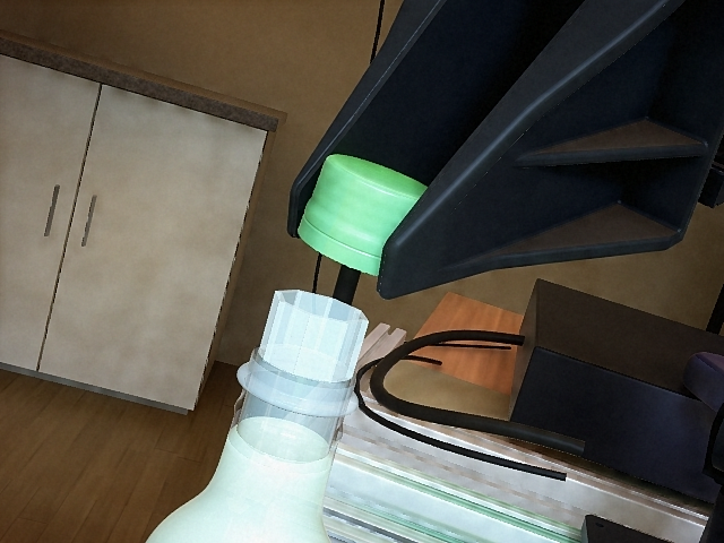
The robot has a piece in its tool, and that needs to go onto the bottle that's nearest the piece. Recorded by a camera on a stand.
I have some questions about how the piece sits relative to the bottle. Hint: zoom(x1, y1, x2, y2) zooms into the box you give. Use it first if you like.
zoom(160, 80, 460, 380)
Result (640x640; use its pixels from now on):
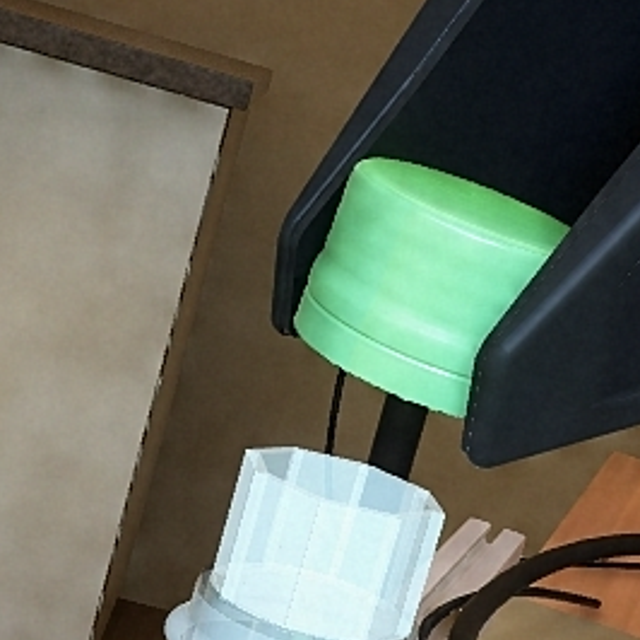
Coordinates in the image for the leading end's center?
(419, 366)
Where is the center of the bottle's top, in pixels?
(344, 481)
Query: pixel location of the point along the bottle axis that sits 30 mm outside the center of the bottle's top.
(430, 184)
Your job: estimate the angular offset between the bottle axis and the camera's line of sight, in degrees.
77
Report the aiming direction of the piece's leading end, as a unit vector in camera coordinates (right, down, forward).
[-0.35, 0.89, 0.28]
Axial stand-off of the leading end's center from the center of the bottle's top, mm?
13.2 mm
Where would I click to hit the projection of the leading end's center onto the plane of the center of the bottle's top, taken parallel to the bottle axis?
(382, 495)
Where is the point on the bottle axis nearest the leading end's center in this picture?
(381, 353)
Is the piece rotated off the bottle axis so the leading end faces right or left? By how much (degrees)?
5° left
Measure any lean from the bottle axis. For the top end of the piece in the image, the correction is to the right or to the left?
left
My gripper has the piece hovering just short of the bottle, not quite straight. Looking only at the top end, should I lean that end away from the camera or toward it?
Away from the camera.
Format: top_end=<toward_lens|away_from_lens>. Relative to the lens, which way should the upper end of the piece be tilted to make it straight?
top_end=away_from_lens
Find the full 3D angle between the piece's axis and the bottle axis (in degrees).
8
